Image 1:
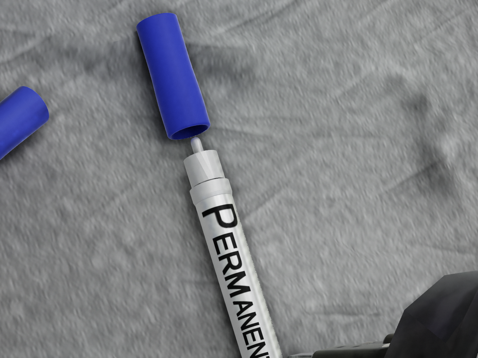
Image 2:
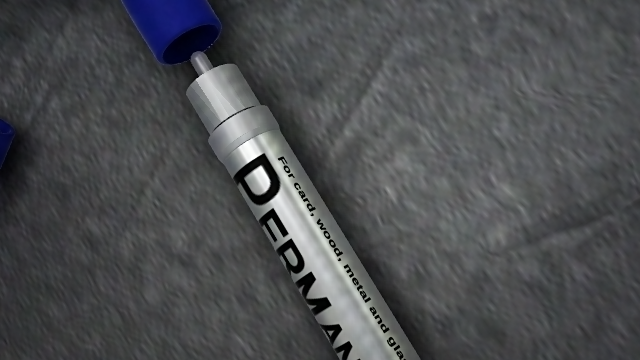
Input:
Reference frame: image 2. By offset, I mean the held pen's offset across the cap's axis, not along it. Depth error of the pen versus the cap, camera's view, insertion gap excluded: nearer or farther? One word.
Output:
nearer
